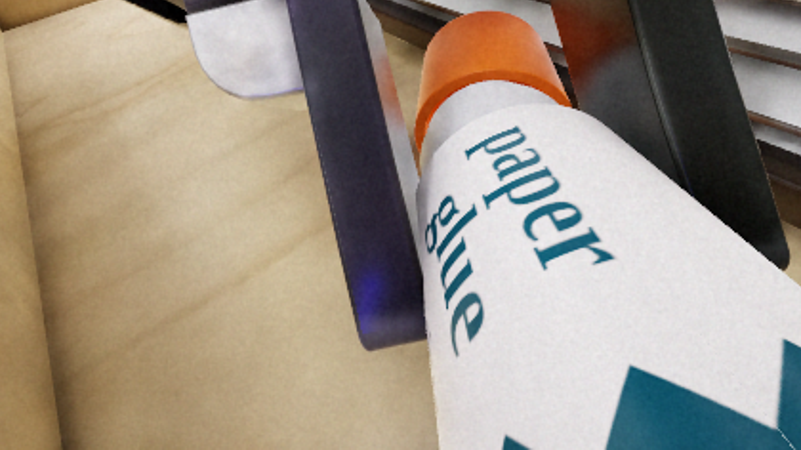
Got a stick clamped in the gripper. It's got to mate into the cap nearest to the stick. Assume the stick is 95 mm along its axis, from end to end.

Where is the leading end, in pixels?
[489, 142]
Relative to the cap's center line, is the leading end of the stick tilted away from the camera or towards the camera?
Away
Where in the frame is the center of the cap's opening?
[492, 136]
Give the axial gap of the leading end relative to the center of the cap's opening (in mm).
5.3 mm
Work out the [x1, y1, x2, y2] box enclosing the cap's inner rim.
[424, 79, 565, 183]
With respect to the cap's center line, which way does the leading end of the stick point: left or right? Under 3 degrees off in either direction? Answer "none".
Left
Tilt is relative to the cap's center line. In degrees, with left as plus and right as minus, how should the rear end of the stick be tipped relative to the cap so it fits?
+10.4°
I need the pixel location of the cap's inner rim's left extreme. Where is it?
[425, 143]
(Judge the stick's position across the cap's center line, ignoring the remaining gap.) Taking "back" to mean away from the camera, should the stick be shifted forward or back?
back
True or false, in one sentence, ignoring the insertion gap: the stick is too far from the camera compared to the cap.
False, it is not too far from the camera.
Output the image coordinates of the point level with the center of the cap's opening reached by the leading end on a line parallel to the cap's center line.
[487, 121]
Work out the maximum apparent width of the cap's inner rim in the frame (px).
141 px
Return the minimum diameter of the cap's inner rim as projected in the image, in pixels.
104 px
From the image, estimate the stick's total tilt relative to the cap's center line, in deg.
17.6 degrees
